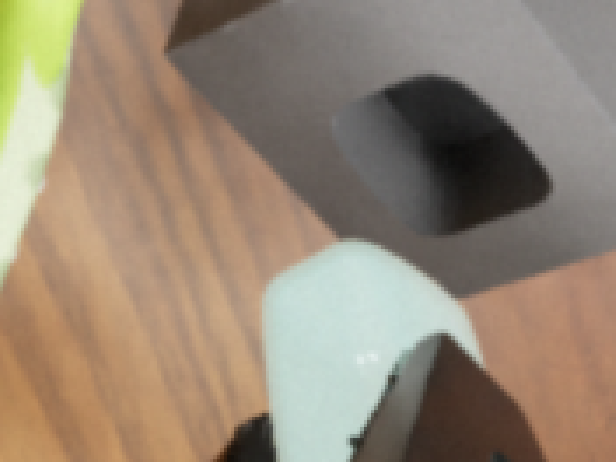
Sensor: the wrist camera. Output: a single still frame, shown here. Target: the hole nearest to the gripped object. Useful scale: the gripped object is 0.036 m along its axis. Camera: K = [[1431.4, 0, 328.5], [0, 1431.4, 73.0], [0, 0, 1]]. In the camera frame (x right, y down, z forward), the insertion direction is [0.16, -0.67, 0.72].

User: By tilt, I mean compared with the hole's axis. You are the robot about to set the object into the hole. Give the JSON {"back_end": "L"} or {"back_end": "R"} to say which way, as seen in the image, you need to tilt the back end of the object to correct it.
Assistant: {"back_end": "L"}

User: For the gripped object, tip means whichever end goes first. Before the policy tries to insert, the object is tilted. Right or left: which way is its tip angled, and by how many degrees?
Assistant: Left, 16.2 degrees

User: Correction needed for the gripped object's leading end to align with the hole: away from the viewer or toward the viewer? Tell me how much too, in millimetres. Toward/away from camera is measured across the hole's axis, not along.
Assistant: toward, 11 mm

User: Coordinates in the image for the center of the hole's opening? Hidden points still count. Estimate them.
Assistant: (437, 158)

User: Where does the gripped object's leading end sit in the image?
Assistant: (359, 288)

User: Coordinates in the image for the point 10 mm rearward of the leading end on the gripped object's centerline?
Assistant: (372, 364)

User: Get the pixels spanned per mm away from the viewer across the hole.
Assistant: 6.1

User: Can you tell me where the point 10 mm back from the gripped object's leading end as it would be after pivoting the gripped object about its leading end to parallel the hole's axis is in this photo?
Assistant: (346, 361)

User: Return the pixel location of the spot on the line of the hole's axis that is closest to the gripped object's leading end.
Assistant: (426, 237)

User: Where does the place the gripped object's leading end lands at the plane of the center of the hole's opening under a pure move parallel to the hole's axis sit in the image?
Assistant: (373, 210)
